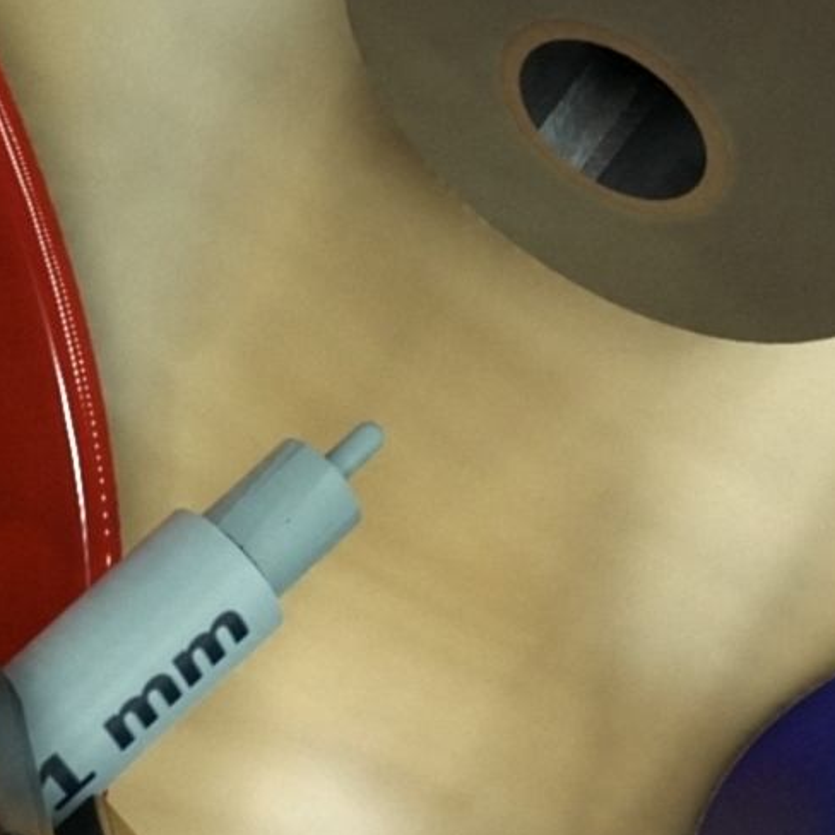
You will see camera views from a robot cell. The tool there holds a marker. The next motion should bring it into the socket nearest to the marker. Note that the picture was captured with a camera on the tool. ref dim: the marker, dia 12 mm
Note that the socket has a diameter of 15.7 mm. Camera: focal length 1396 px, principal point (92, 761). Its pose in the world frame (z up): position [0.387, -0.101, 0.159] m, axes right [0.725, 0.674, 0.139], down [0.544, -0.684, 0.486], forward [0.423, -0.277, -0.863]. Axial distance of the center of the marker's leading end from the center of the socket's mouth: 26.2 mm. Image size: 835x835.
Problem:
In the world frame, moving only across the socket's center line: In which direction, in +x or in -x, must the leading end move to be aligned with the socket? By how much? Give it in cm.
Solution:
-x, 0.25 cm

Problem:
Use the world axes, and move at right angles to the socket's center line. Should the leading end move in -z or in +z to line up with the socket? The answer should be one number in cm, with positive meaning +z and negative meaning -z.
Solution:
+0.49

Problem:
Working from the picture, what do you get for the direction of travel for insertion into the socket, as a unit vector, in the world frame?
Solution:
[0.00, 0.96, -0.29]

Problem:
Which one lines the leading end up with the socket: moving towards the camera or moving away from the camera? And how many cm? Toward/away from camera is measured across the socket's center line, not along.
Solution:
towards, 0.58 cm

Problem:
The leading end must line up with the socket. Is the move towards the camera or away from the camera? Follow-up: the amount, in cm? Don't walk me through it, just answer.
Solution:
towards, 0.58 cm

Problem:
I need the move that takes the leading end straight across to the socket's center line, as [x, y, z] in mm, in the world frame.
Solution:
[-2.5, 1.5, 4.9]

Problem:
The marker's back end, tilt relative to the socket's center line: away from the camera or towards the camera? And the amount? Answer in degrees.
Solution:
towards, 7 degrees

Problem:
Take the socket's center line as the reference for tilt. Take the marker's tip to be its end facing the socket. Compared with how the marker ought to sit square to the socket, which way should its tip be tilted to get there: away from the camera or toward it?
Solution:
Toward it

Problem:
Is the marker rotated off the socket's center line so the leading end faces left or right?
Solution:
right

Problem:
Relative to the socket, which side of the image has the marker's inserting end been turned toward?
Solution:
Right

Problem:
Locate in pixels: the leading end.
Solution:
(379, 427)

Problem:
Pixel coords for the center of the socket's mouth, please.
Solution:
(610, 123)

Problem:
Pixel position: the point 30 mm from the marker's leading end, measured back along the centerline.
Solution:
(100, 685)

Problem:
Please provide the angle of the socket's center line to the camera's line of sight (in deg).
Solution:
60 degrees

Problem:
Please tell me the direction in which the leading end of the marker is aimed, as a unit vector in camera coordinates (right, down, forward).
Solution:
[0.73, -0.68, 0.11]

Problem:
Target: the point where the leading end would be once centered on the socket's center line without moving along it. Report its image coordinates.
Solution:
(394, 408)
